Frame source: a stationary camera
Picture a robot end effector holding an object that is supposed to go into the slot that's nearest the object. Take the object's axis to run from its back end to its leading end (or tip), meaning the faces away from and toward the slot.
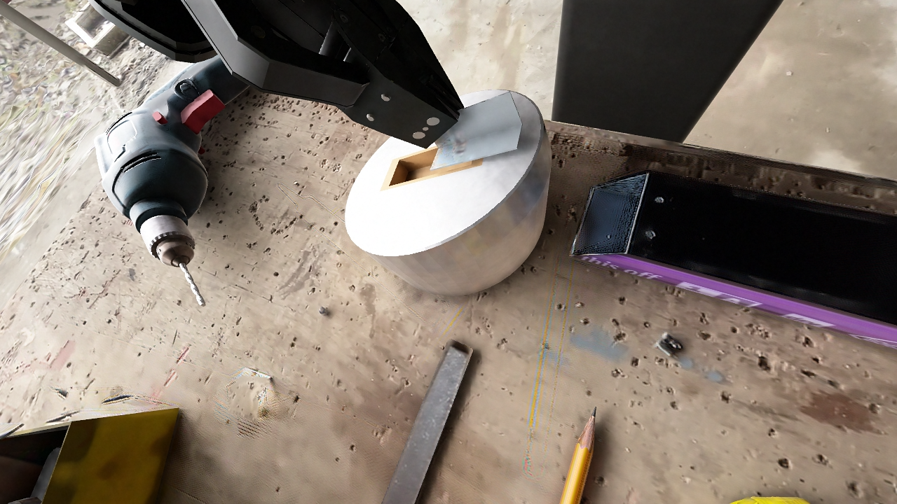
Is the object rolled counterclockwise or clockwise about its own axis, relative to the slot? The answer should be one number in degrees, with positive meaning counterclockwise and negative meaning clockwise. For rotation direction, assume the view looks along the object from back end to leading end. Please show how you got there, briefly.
Across its leading end, its midline runs from (435, 159) to (520, 136)
Matched to the slot, that would run from (434, 162) to (520, 133)
So it's rolled about 4° clockwise
Final answer: -4
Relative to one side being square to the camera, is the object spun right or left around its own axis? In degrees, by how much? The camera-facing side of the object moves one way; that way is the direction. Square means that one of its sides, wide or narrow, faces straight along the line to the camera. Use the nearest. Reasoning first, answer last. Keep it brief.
Across its leading end, its midline runs from (435, 159) to (520, 136)
Square to the camera, that would run from (433, 174) to (517, 121)
So it's rolled about 30° left
Final answer: 30° left
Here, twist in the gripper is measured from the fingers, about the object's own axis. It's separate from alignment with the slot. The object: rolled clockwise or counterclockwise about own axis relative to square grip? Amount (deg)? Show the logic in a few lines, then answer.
Across its leading end, its midline runs from (435, 159) to (520, 136)
Square in the fingers, that would run from (435, 160) to (520, 135)
So it's rolled about 0°
Final answer: 0°
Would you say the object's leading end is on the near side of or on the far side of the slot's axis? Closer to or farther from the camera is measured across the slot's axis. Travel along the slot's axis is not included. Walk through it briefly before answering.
Leading end at (474, 148), slot at (431, 161)
Gap along the axis ≈ 3.7 mm
Pushed straight in, it lands at (476, 154)
Its miss has a component of 18.8 px to the near side
Scale that way ≈ 1.03 px/mm
Offset = 18.8 / 1.03 = 18.3 mm
Final answer: Near side
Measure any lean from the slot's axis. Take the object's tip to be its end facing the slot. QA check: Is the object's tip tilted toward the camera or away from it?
The tip is tilted 2° toward the camera.
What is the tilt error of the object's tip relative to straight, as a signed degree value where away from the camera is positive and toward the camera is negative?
-2°
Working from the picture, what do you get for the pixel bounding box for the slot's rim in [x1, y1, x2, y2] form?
[388, 135, 477, 186]
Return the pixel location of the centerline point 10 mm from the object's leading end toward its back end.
(464, 132)
